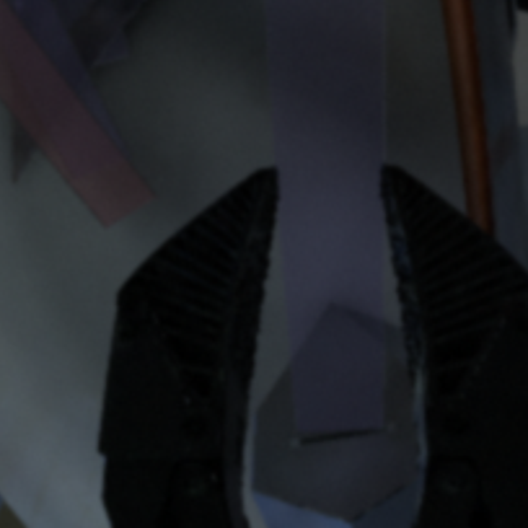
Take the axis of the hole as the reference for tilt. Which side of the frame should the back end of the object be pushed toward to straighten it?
Left

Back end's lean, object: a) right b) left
a

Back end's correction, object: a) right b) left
b

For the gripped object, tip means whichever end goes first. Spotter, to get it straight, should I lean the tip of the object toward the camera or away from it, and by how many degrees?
Away from the camera, 2°

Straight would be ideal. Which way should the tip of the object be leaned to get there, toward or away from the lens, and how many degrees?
Away from the lens, 2°
